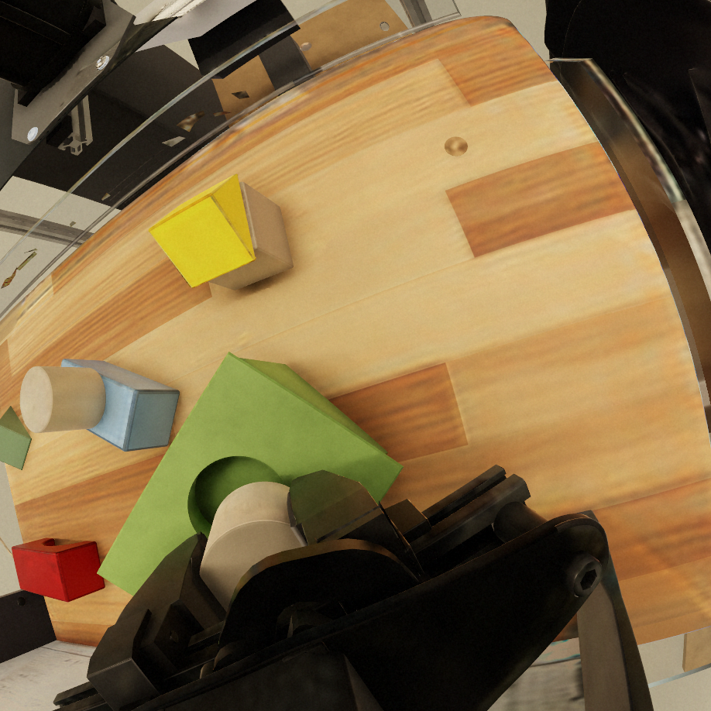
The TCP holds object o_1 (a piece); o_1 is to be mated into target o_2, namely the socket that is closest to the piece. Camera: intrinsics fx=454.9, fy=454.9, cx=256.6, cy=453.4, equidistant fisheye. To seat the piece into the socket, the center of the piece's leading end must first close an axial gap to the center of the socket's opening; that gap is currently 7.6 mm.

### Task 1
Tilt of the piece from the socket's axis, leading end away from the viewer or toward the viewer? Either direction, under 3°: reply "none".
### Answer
toward
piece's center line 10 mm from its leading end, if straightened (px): [265, 543]
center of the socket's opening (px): [238, 506]
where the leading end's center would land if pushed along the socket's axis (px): [263, 522]
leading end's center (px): [264, 530]
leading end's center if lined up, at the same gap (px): [237, 513]
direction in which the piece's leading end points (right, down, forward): [0.01, -0.22, 0.98]
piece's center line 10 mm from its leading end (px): [264, 545]
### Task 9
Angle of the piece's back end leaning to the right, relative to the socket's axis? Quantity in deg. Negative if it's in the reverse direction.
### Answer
-1.2
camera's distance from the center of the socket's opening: 13.0 cm
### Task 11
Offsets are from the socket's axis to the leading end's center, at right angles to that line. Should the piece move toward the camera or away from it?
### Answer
toward
